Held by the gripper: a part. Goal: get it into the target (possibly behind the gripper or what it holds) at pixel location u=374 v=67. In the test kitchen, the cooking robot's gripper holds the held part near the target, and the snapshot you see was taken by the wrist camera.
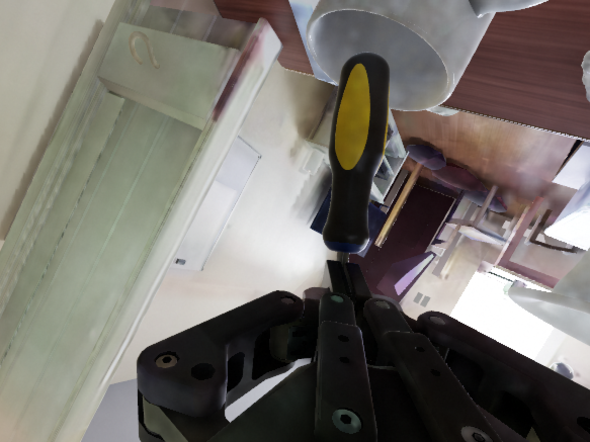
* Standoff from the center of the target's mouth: 2 mm
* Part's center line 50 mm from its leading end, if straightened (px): x=319, y=148
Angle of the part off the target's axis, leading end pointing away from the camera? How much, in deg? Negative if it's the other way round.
5
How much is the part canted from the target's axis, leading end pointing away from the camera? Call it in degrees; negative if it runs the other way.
5
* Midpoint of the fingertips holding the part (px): x=340, y=279
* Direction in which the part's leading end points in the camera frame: [0.12, -0.99, 0.02]
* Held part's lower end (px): x=366, y=59
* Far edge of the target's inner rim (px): x=358, y=95
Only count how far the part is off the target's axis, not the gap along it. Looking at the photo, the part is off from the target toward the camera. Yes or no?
Yes
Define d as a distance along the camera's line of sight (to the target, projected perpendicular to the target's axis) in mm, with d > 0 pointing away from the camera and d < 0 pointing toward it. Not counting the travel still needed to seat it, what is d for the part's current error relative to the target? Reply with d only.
-7
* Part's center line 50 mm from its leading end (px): x=354, y=156
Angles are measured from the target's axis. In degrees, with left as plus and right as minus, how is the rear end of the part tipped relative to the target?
-21°
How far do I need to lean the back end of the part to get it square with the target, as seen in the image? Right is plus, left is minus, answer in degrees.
-21°
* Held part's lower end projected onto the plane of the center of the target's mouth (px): x=368, y=55
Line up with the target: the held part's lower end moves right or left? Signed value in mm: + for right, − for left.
6
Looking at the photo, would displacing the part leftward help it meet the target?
No
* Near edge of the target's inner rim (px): x=398, y=24
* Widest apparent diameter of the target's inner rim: 147 px
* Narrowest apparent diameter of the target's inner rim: 81 px
